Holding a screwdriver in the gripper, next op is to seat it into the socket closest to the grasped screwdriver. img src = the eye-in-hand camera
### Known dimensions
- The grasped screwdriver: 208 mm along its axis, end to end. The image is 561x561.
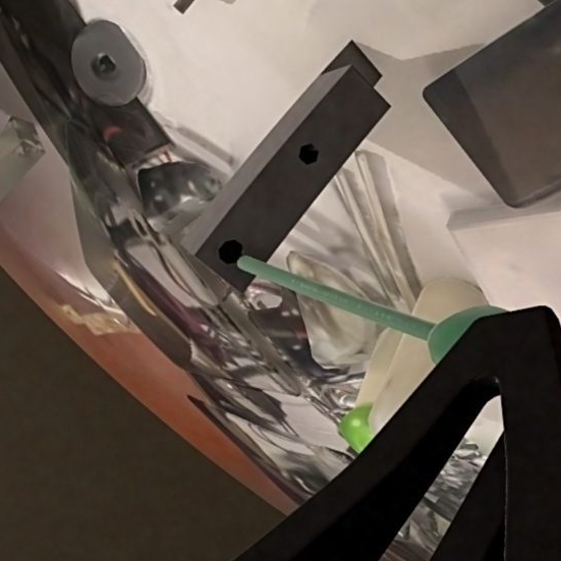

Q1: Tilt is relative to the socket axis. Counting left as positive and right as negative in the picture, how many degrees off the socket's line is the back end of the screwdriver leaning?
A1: -6°
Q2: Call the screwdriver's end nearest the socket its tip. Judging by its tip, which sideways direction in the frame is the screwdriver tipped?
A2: Left
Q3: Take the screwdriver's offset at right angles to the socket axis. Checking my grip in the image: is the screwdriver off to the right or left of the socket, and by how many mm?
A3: Right, 1.5 mm
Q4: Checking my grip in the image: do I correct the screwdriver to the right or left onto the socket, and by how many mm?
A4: Left, 1.5 mm
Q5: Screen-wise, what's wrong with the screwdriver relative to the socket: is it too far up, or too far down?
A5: It's too far down on the screen.
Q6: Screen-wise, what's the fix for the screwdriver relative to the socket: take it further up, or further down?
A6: Take it further up on the screen.
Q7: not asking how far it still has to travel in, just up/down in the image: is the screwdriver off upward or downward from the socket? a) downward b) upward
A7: a
